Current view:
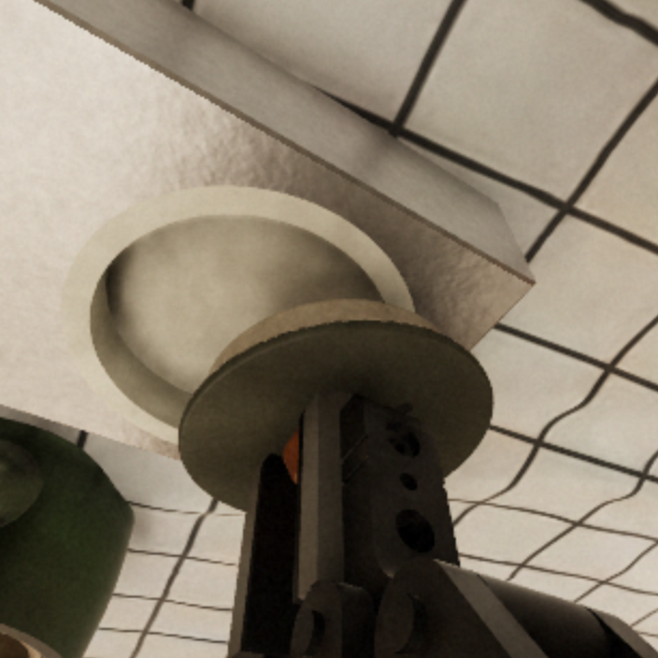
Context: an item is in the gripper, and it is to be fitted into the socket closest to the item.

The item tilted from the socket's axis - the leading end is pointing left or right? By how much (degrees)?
left, 7 deg
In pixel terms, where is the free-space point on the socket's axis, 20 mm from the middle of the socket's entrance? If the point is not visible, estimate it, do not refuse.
(236, 418)
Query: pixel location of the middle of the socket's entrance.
(245, 348)
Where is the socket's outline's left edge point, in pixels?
(91, 340)
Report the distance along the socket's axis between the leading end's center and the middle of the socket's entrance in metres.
0.0085 m
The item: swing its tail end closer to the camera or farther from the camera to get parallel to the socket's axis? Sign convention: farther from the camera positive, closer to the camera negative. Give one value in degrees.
-4
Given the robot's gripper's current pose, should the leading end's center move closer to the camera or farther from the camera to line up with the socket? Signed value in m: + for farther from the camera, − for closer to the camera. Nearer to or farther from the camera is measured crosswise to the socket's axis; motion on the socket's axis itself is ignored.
-0.0035
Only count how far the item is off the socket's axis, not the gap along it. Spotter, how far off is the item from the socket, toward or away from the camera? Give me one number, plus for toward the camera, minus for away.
-3.5 mm
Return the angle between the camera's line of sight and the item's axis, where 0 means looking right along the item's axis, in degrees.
50 deg
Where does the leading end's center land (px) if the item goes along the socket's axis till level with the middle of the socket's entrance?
(331, 364)
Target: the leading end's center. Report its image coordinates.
(332, 392)
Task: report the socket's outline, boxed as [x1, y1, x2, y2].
[89, 214, 391, 443]
